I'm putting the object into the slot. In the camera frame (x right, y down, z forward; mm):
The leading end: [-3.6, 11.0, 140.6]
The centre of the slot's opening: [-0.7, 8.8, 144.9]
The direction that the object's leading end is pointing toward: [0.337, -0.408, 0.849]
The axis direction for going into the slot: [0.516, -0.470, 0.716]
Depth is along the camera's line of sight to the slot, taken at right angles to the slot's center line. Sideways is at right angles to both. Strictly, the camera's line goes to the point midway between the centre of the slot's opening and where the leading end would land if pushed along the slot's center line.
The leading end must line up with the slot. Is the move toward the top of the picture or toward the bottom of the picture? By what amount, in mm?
Down, 0.3 mm
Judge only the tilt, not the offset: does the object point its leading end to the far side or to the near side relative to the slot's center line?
Far side
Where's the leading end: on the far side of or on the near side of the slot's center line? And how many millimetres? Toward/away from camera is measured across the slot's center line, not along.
Near side, 0.5 mm
